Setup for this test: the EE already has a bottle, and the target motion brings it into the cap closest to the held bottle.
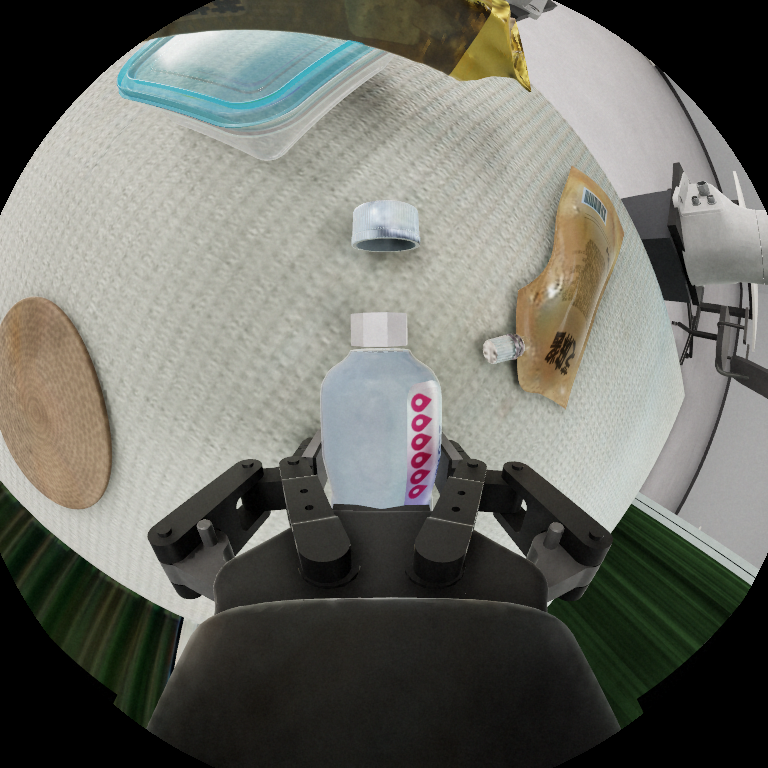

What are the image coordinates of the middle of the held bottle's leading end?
(379, 313)
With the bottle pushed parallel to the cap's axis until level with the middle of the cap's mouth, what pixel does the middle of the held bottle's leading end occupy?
(379, 243)
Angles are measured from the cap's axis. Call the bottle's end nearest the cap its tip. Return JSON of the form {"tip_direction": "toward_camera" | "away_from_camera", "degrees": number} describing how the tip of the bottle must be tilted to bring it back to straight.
{"tip_direction": "toward_camera", "degrees": 3}
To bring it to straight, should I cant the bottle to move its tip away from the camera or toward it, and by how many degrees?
Tip toward the camera, 3°
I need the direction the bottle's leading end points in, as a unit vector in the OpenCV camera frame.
[0.00, -0.98, -0.20]
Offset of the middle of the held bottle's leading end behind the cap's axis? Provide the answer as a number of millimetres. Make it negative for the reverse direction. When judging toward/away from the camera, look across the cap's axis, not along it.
-4
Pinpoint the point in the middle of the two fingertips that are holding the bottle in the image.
(380, 449)
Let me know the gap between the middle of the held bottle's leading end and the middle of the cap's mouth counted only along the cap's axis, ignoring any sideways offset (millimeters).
31
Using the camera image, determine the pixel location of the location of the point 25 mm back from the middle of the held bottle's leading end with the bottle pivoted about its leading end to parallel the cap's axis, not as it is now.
(379, 369)
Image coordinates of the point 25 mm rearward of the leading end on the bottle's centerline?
(379, 370)
